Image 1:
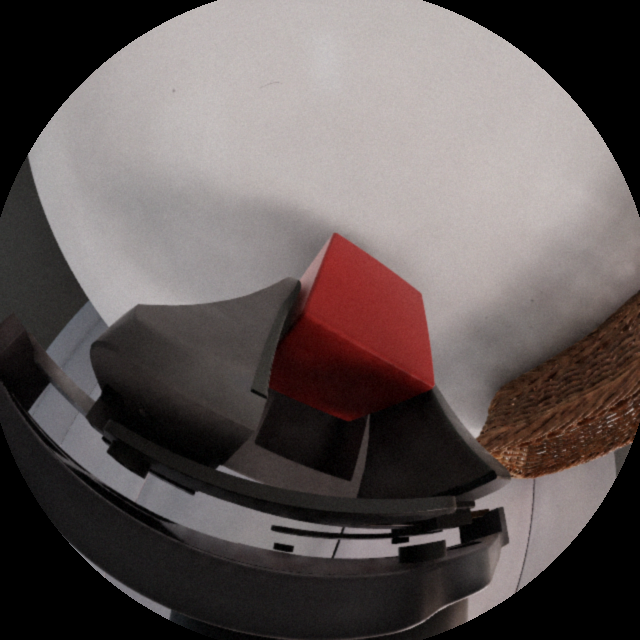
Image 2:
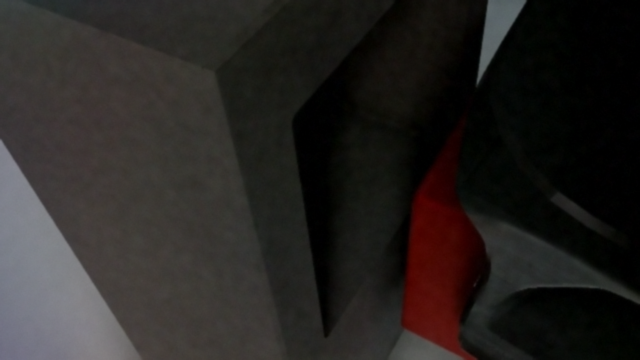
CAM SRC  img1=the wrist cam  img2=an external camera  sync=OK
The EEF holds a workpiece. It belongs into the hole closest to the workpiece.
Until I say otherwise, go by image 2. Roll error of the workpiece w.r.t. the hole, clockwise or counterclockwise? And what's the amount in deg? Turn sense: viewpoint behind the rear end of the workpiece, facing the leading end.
4.4° counterclockwise

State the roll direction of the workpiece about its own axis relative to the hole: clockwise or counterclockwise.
Counterclockwise

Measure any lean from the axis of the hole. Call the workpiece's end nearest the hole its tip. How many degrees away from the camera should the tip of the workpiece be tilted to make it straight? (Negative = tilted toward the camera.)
3.4°

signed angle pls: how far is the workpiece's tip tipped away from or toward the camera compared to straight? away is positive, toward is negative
-3.4°

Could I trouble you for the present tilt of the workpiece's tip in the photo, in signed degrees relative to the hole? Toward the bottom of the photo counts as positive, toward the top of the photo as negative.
-1.6°

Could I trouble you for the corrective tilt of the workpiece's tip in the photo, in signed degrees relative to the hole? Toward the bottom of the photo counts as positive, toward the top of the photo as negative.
+1.6°

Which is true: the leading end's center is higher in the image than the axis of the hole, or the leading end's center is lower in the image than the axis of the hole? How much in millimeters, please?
2.3 mm lower

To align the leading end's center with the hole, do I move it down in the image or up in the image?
Up

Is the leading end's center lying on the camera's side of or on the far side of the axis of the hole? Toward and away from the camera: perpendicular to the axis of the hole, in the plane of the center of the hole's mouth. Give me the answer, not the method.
Far side

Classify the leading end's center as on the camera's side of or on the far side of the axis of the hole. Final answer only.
Far side

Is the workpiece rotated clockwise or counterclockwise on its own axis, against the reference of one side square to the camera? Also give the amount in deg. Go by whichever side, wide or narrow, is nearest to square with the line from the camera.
35.5° clockwise
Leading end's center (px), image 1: (314, 358)
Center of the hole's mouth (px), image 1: (323, 416)
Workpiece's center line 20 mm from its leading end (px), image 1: (336, 339)
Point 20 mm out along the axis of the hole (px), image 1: (347, 409)
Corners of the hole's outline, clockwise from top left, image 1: (297, 348), (373, 393), (351, 481), (253, 443)
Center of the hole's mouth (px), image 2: (397, 136)
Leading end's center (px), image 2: (459, 173)
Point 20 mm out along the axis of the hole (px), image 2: (519, 181)
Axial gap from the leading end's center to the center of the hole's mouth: 5.3 mm
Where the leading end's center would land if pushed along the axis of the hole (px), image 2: (434, 164)
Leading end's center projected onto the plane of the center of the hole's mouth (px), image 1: (309, 362)

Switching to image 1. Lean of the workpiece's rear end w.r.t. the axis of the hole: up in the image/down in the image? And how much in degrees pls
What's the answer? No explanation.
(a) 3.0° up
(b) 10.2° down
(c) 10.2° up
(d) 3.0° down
a

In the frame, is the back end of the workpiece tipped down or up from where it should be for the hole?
up

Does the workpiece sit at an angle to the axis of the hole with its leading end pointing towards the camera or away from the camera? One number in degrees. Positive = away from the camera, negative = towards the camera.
-2.2

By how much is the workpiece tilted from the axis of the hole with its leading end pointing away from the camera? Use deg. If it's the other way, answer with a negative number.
-2.2
